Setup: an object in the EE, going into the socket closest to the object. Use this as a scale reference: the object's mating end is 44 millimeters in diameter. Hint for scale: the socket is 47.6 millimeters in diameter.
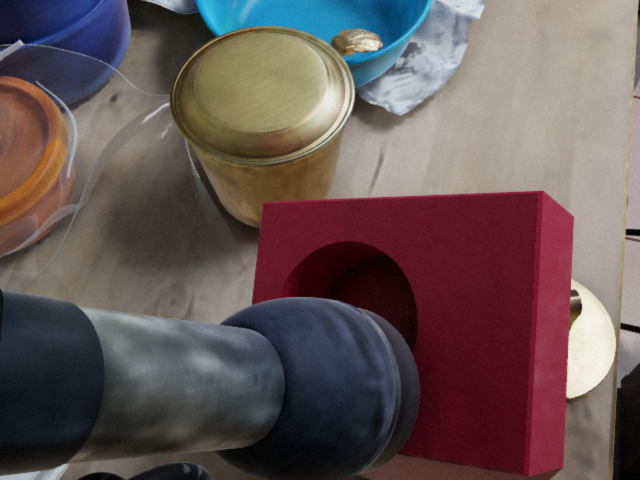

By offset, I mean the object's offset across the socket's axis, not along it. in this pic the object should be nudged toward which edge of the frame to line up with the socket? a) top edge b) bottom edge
a

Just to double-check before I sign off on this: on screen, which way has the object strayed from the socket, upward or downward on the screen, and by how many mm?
Downward, 17.4 mm

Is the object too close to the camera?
Yes.

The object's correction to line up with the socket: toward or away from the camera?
Away
